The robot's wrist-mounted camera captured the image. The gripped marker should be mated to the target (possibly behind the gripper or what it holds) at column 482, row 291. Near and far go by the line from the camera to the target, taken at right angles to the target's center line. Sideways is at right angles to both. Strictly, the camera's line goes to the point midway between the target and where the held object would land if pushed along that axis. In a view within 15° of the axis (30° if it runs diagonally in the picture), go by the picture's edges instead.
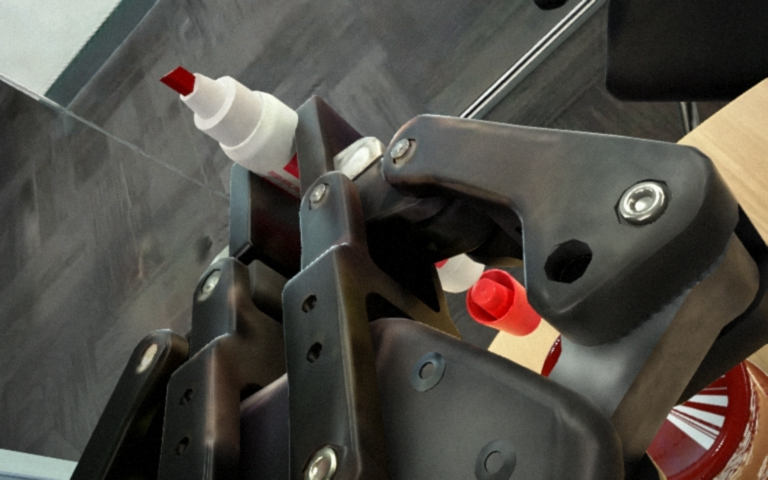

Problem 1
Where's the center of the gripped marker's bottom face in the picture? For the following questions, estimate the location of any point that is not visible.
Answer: [460, 265]

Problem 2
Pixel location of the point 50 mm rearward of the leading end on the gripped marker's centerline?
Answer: [360, 199]

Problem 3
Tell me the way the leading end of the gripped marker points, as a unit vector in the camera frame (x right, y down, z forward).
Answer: [0.60, 0.37, 0.71]

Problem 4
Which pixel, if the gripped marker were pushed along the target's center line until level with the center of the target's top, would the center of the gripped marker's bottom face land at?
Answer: [484, 281]

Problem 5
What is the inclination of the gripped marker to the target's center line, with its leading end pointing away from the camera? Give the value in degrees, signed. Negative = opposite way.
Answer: 0.9

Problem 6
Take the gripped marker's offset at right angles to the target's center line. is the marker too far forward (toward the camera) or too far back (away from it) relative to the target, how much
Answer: too far back, 1.6 mm

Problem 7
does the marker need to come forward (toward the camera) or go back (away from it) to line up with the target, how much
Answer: forward, 1.6 mm
